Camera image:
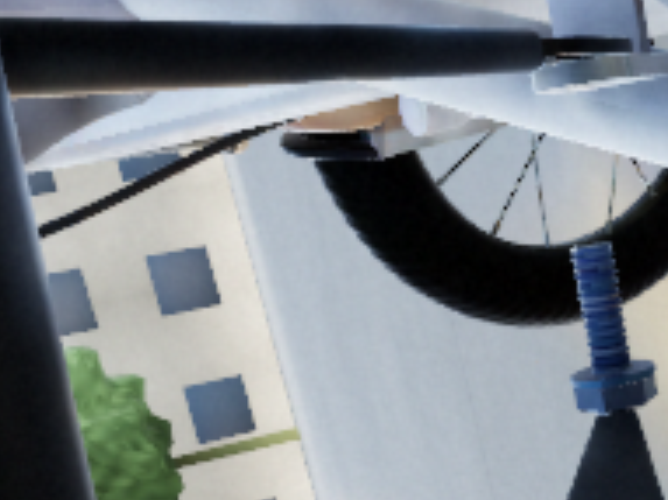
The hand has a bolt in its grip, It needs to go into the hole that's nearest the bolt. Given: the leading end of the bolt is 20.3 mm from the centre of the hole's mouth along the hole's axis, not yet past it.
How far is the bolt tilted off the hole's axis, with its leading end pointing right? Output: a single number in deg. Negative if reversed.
-0.2
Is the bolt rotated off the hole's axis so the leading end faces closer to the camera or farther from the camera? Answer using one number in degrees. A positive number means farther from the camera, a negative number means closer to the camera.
0.3
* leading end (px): (590, 246)
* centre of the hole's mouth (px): (581, 85)
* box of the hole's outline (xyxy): [554, 81, 609, 90]
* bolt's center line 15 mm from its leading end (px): (610, 355)
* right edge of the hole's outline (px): (610, 81)
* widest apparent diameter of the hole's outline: 56 px
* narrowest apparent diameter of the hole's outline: 3 px
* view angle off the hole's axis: 86.9°
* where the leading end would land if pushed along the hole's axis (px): (563, 89)
